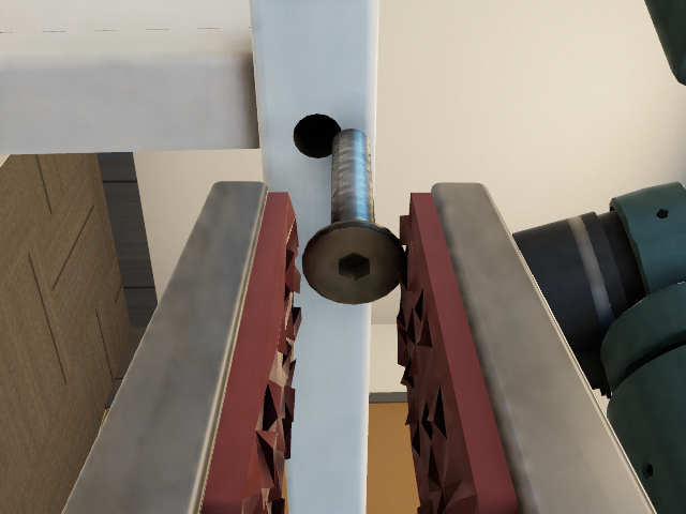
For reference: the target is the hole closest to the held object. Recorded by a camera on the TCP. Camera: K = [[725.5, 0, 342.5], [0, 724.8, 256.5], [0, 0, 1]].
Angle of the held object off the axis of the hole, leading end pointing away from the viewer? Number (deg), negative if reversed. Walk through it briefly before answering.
Leading end at (350, 143)
20 mm back along its center line: (353, 233)
If it were straight, that would be at (358, 232)
The difference has a component of 0.2 px away from the viewer
At about 7.81 px/mm, that's 0.2 / 7.81 = 0.0 mm
Its tail end leans asin(0.0 / 20) = 0° that way
So: 0

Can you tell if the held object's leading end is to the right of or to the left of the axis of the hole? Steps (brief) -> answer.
Leading end at (350, 143), hole at (317, 136)
Gap along the axis ≈ 2.6 mm
Pushed straight in, it lands at (350, 133)
Its miss has a component of 32.6 px to the right
Scale that way ≈ 7.69 px/mm
Offset = 32.6 / 7.69 = 4.2 mm
So: Right

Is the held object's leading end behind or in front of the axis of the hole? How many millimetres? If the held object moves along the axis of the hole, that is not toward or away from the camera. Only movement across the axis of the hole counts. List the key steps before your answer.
Leading end at (350, 143), hole at (317, 136)
Gap along the axis ≈ 2.6 mm
Pushed straight in, it lands at (350, 133)
Its miss has a component of 1.1 px toward the viewer
Scale that way ≈ 6.93 px/mm
Offset = 1.1 / 6.93 = 0.2 mm
So: In front, 0.2 mm

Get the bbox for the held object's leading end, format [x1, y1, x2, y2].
[332, 126, 369, 159]
